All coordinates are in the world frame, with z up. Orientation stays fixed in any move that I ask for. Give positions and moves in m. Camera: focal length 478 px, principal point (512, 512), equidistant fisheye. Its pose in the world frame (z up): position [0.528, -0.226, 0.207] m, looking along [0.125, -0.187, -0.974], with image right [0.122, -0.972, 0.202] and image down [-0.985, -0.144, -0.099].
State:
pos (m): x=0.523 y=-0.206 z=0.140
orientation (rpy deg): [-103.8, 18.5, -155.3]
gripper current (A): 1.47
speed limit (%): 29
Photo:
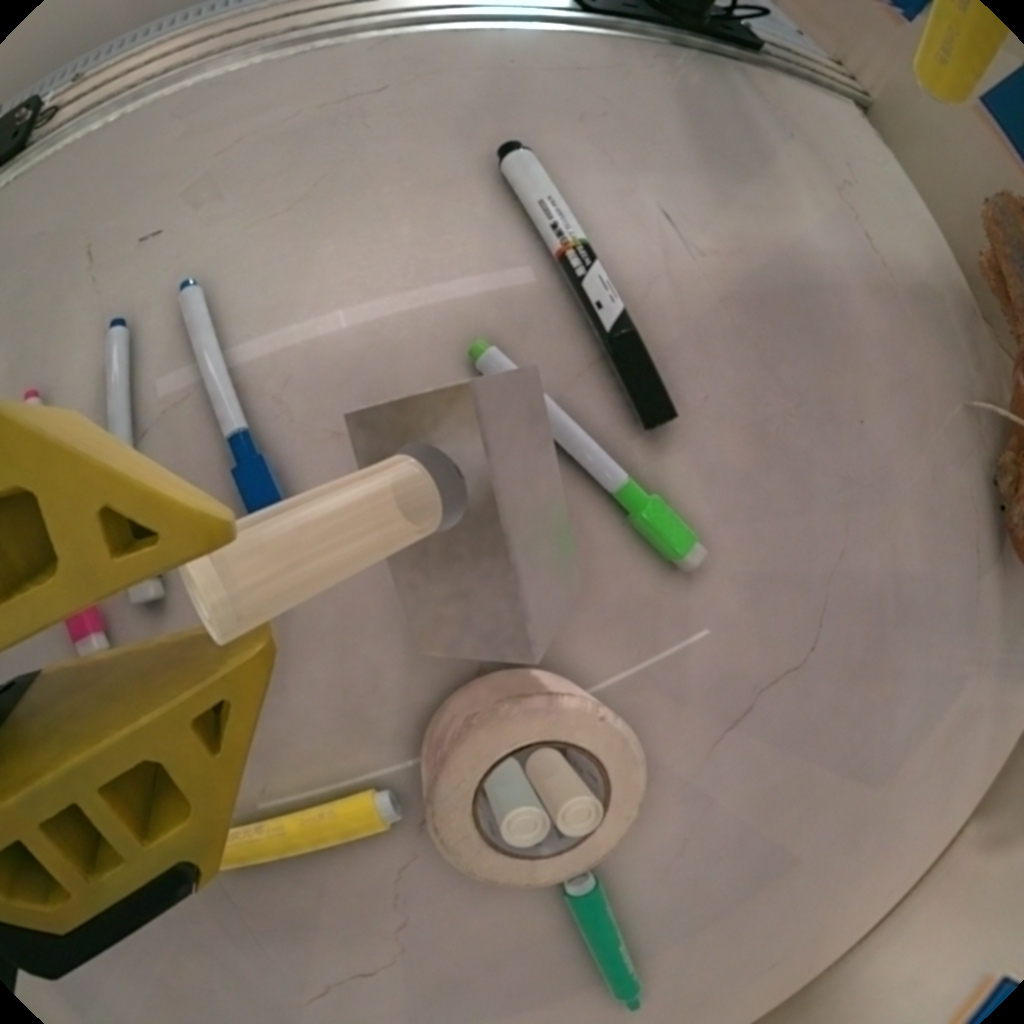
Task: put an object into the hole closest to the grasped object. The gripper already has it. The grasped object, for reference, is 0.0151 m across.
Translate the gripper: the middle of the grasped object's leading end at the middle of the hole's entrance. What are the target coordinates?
x=0.525 y=-0.208 z=0.137

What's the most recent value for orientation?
[-103.8, 18.5, -155.3]
